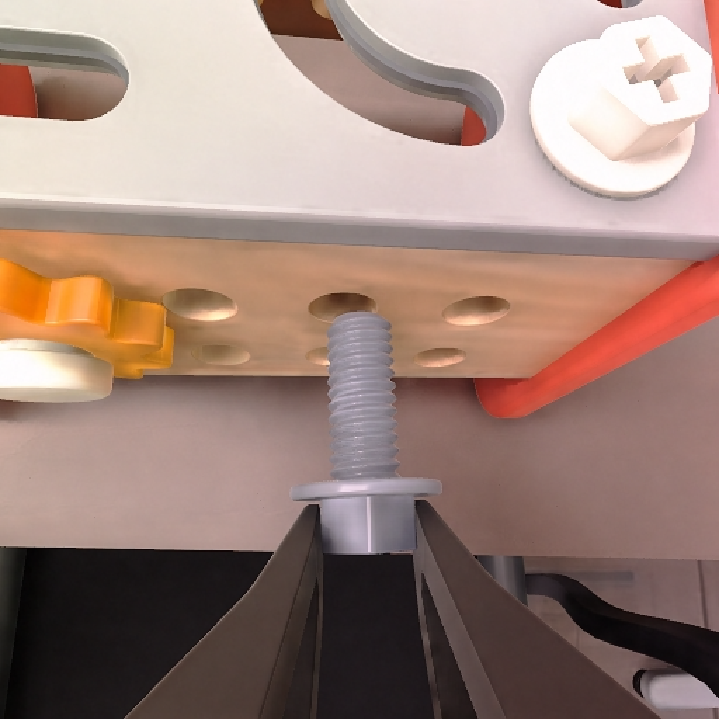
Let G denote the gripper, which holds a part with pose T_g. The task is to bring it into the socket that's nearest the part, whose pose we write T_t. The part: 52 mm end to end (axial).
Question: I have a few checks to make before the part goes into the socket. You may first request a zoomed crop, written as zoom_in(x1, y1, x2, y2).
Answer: zoom_in(180, 230, 560, 610)
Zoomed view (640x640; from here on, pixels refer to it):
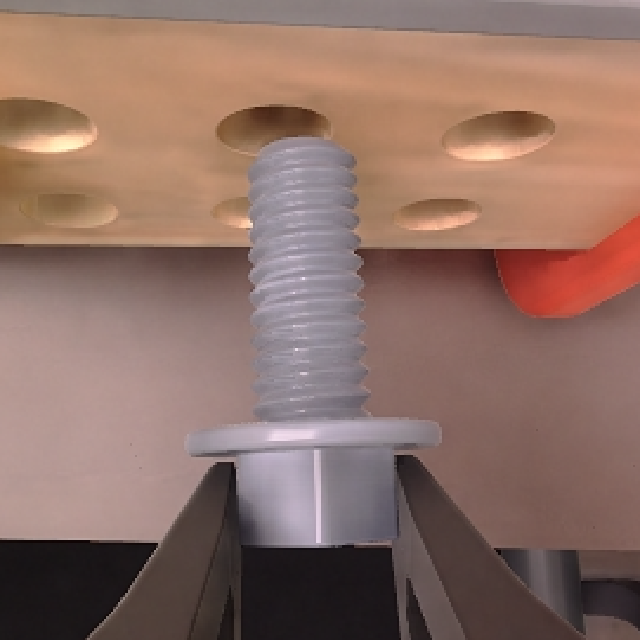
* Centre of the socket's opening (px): x=274, y=132
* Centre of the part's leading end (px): x=304, y=153
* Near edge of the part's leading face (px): x=304, y=133
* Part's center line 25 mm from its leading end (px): x=311, y=324
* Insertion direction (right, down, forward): [-0.03, -0.94, 0.35]
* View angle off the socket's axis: 63.5 deg
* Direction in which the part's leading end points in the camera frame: [-0.04, -0.95, 0.31]
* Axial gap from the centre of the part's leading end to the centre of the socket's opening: 5 mm
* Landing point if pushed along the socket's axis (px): x=303, y=124
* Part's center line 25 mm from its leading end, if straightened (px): x=310, y=323
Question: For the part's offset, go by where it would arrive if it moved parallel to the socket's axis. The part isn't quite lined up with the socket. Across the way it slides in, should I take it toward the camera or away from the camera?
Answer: away
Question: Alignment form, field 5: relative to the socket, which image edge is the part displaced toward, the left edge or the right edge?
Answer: Right edge
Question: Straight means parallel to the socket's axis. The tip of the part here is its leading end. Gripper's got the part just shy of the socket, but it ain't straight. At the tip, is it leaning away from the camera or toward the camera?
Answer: Toward
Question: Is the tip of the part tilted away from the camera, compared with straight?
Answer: No
